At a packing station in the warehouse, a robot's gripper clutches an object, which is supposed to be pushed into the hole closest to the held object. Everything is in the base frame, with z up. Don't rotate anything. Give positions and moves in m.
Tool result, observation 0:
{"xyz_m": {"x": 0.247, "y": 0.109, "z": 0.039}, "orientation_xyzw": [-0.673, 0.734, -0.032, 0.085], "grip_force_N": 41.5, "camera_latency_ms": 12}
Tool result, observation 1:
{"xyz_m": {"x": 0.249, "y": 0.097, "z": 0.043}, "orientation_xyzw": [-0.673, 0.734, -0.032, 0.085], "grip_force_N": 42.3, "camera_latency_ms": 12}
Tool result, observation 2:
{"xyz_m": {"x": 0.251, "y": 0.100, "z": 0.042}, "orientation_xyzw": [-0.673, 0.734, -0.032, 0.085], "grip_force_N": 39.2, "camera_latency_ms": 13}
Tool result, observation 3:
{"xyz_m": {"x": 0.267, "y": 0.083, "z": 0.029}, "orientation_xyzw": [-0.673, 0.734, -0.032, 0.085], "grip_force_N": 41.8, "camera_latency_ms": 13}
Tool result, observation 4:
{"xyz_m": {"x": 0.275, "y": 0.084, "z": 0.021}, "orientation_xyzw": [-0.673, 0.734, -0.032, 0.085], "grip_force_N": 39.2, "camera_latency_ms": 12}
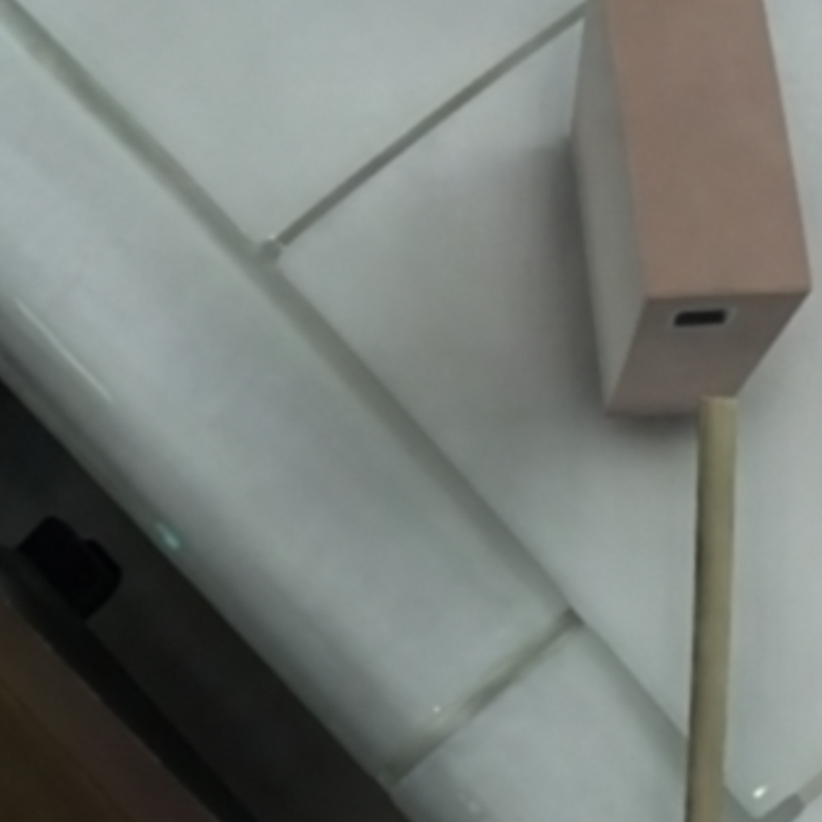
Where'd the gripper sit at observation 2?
{"x": 0.251, "y": 0.100, "z": 0.042}
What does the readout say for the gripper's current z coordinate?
0.021
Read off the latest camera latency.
12 ms
